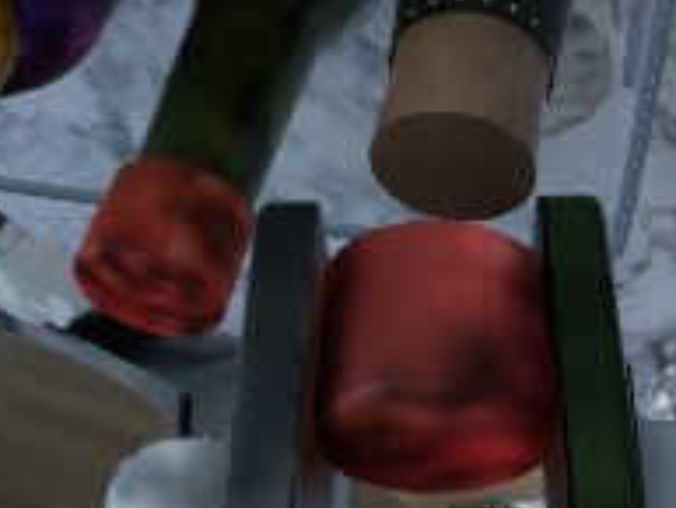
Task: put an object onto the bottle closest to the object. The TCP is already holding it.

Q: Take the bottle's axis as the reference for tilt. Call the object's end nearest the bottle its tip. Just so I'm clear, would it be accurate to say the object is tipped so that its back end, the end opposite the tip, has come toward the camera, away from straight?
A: Yes
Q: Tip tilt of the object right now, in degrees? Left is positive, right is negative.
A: +9°
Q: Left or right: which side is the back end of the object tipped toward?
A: Right
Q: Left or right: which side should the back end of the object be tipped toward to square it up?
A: Left
